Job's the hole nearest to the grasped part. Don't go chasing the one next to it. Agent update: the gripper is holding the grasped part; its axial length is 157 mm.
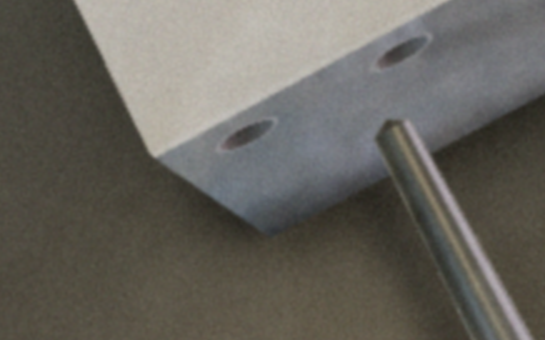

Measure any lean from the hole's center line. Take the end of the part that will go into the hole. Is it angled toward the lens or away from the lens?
Toward the lens
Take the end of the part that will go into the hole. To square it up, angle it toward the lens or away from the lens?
Away from the lens
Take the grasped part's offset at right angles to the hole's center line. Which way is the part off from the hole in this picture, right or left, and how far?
Left, 4.1 mm
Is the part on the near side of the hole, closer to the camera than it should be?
Yes
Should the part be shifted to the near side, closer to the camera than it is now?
No
